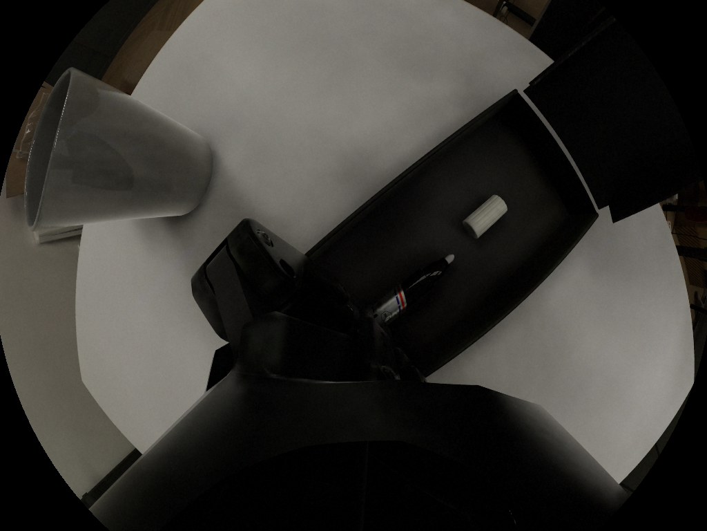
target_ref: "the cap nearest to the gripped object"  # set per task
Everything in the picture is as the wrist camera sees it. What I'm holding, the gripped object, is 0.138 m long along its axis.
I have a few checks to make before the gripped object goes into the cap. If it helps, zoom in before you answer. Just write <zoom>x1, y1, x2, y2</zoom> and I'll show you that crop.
<zoom>400, 190, 500, 290</zoom>
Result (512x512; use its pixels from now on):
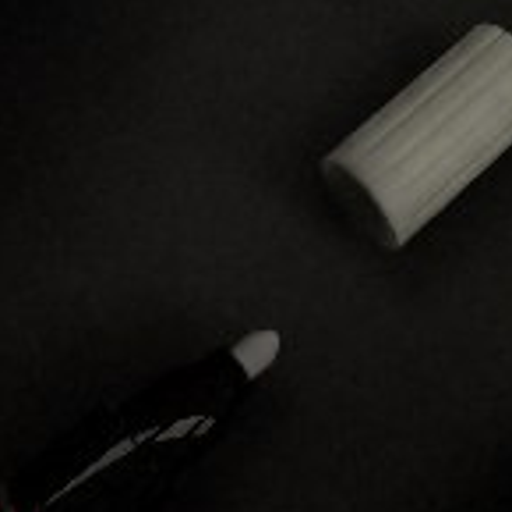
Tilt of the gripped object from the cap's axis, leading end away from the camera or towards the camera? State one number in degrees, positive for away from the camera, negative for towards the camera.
-0.6
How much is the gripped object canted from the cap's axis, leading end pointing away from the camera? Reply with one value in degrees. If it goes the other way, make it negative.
-0.6
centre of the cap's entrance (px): x=357, y=206
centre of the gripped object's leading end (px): x=277, y=333
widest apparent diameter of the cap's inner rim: 100 px
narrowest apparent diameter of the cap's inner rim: 27 px
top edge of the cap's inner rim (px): x=325, y=167
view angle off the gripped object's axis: 80.7 degrees
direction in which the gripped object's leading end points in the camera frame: [0.75, -0.63, -0.18]
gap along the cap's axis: 17.0 mm
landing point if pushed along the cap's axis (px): x=382, y=242
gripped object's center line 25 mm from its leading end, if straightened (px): x=114, y=470
